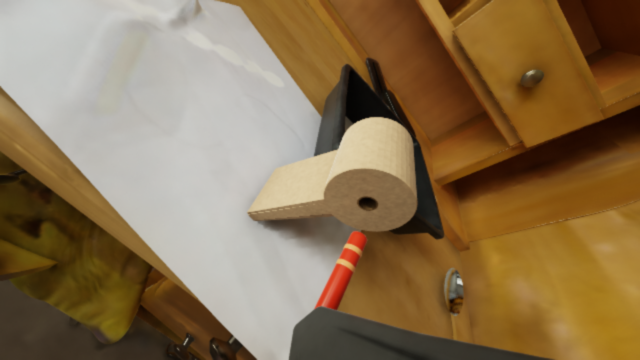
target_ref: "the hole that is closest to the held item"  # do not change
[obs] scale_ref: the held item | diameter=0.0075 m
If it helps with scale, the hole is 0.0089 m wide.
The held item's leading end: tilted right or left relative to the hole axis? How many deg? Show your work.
Leading end at (360, 235)
20 mm back along its center line: (339, 279)
If it were straight, that would be at (352, 281)
The difference has a component of 13.8 px left
At about 2.82 px/mm, that's 13.8 / 2.82 = 4.9 mm
Its back end leans asin(4.9 / 20) = 14° that way, so its leading end points right
Final answer: right, 14°
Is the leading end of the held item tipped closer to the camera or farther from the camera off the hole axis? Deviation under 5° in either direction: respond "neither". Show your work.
If it were straight, the held item would be seen about 56° from end-on
It's seen about 64° from end-on
Its back end leans 64 - 56 = 8° farther from the camera, so its leading end points closer to the camera
Final answer: closer
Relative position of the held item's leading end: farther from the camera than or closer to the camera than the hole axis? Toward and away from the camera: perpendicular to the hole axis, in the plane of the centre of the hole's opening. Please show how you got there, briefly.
Leading end at (360, 235), hole at (367, 203)
Gap along the axis ≈ 22.9 mm
Pushed straight in, it lands at (366, 196)
Its miss has a component of 7.2 px closer to the camera
Scale that way ≈ 1.37 px/mm
Offset = 7.2 / 1.37 = 5.3 mm
Final answer: closer
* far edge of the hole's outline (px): (366, 209)
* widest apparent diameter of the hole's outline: 18 px
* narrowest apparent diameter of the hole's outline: 12 px
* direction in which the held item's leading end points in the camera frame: [0.48, -0.69, 0.54]
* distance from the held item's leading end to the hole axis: 5.3 mm
